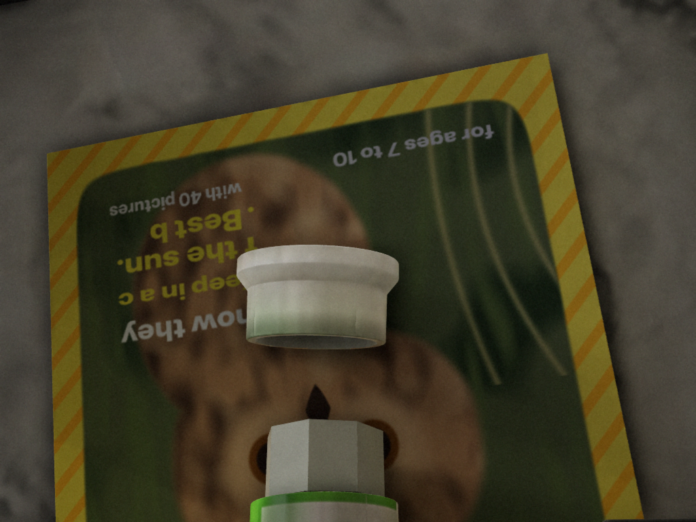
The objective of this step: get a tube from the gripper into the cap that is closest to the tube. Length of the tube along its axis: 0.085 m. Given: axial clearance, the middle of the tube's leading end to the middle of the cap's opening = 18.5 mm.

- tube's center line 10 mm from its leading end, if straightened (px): (323, 485)
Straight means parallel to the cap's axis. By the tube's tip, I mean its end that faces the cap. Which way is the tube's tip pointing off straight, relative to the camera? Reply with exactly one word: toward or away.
away
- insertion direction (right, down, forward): [0.02, -0.98, 0.21]
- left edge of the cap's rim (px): (254, 340)
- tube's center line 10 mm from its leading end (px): (324, 484)
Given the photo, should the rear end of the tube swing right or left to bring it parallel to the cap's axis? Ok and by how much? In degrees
left, 1°
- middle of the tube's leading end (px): (324, 434)
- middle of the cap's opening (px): (316, 342)
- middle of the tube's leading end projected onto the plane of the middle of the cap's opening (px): (326, 342)
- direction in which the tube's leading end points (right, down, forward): [-0.01, -0.90, 0.45]
